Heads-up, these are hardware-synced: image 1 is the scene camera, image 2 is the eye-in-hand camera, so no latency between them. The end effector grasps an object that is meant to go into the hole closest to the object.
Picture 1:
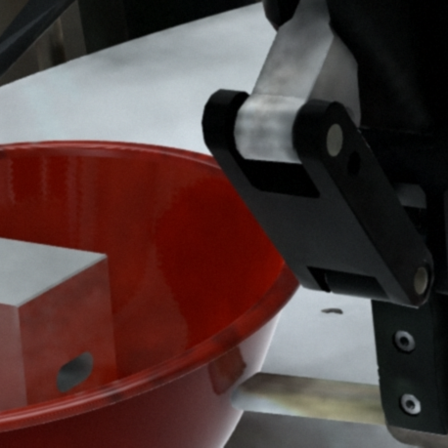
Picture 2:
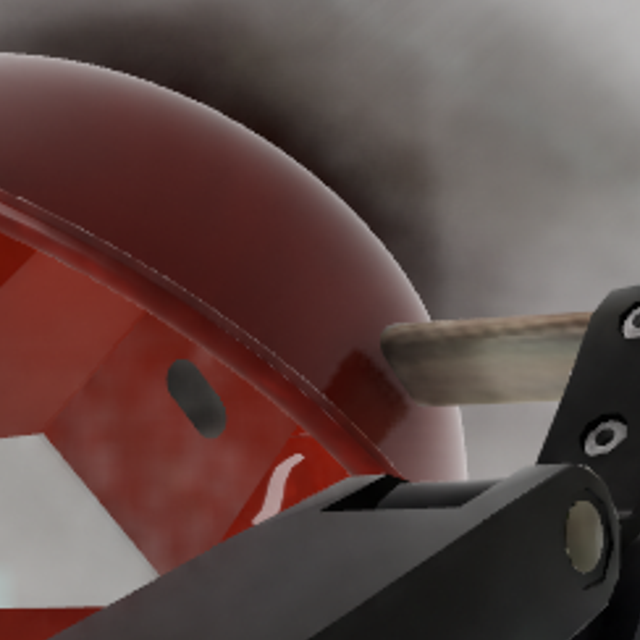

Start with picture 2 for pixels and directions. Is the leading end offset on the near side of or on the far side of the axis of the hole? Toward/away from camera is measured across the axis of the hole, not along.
near side

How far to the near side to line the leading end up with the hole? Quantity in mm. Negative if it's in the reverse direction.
-3.4

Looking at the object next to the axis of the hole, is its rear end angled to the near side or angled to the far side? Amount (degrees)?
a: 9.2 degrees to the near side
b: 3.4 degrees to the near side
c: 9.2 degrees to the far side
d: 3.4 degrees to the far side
b

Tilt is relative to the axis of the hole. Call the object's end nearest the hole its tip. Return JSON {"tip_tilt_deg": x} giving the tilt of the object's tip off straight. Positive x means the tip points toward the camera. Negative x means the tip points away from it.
{"tip_tilt_deg": -3.4}

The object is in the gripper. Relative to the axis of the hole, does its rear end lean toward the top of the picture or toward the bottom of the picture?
down

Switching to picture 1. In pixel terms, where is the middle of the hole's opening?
(75, 372)

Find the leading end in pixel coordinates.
(244, 390)

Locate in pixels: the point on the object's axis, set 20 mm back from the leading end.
(321, 398)

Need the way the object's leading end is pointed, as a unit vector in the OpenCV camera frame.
[-0.84, -0.04, 0.54]

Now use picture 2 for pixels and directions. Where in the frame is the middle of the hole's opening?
(197, 398)

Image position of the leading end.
(403, 366)

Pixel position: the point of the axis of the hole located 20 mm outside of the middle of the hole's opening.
(291, 387)

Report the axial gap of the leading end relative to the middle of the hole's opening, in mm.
44.5 mm

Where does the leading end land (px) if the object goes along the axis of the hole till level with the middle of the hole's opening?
(180, 394)

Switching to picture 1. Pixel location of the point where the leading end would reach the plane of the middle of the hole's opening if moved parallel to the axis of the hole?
(81, 360)

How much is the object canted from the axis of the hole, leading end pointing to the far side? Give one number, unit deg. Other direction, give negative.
+2.4

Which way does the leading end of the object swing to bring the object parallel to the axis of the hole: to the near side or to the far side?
near side

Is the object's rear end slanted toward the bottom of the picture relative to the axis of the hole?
no

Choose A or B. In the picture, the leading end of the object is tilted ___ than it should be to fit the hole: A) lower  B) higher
A
